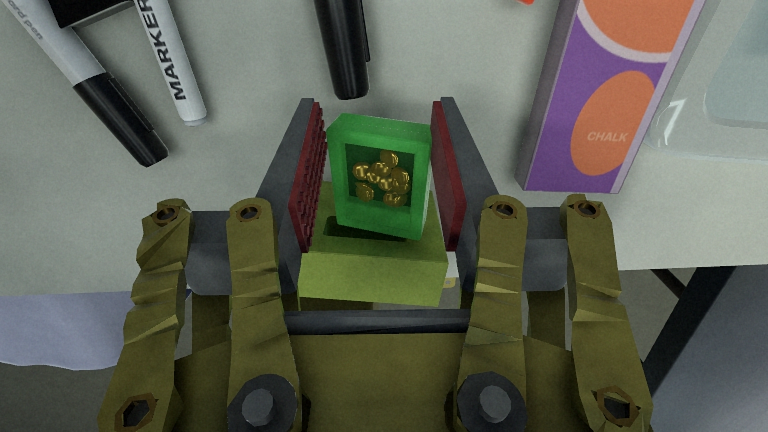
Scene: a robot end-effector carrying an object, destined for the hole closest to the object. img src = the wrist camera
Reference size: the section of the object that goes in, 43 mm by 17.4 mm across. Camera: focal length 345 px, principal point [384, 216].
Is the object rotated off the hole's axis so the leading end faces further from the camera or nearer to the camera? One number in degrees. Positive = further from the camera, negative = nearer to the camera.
+10
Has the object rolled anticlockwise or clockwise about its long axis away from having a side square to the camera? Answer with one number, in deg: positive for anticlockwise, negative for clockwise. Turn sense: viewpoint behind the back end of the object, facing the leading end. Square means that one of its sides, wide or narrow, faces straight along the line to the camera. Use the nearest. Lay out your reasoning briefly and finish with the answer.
Across its leading end, its midline runs from [342, 214] to [423, 230]
Square to the camera, that would run from [339, 222] to [423, 222]
So it's rolled about 16° clockwise
Answer: -16
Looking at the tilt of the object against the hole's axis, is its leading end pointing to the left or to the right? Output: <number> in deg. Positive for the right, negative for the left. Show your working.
Leading end at [381, 222]
50 mm back along its center line: [381, 134]
If it were straight, that would be at [392, 126]
The difference has a component of 9.9 px to the left
At about 2.36 px/mm, that's 9.9 / 2.36 = 4.2 mm
Its back end leans asin(4.2 / 50) = 5° that way, so its leading end points to the right
Answer: +5
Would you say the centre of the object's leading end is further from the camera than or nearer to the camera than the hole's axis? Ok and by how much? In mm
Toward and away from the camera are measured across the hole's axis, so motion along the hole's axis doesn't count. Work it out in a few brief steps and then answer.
Leading end at [381, 222], hole at [367, 228]
Gap along the axis ≈ 4.3 mm
Pushed straight in, it lands at [381, 229]
Its miss has a component of 0.4 px further from the camera
Scale that way ≈ 1.1 px/mm
Offset = 0.4 / 1.1 = 0.4 mm
Answer: Further, 0.4 mm
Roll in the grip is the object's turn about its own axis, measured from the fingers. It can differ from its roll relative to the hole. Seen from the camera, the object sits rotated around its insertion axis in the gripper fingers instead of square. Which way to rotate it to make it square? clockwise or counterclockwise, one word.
counterclockwise
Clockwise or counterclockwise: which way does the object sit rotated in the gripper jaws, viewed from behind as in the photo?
Clockwise
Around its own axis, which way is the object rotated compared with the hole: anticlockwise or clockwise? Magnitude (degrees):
Clockwise, 15°
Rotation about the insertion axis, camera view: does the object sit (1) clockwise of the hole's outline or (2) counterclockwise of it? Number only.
1
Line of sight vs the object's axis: 46°
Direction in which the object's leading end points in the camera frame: [0.00, 0.74, 0.68]
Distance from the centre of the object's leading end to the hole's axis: 6.8 mm
